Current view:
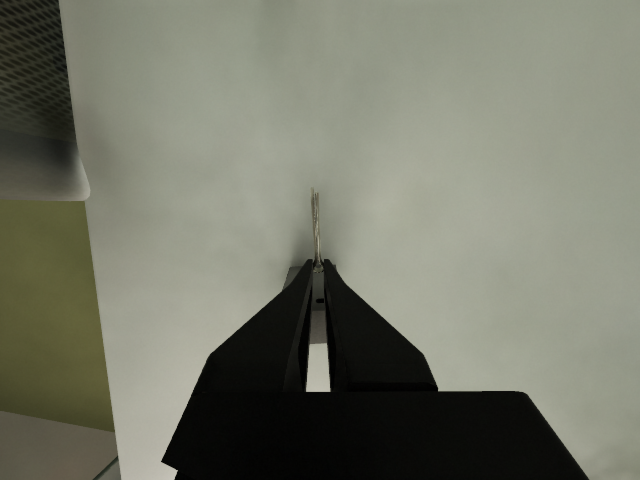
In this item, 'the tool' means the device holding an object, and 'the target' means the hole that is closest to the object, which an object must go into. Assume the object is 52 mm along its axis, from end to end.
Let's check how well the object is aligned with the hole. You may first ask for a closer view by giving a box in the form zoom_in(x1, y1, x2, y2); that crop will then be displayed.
zoom_in(270, 240, 370, 340)
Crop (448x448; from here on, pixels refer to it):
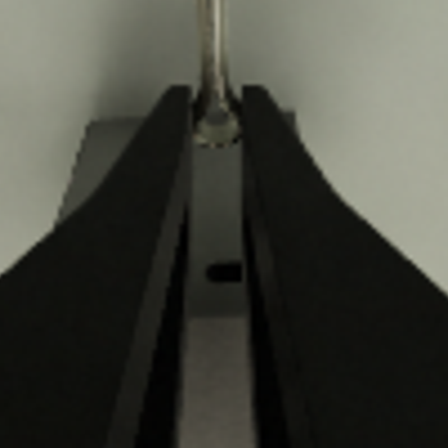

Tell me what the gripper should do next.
Tilt the object's back end 14° away from the camera, pivoting on its leading end. Shift the object 1.8 mm right and 1.7 mm toward the camera. Then push it straight in.
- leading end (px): (217, 144)
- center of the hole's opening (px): (238, 271)
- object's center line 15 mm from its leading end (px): (213, 55)
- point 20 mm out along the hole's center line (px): (231, 145)
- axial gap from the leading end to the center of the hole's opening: 19.4 mm
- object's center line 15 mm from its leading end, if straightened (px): (211, 41)
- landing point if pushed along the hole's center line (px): (225, 265)
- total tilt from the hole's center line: 14°
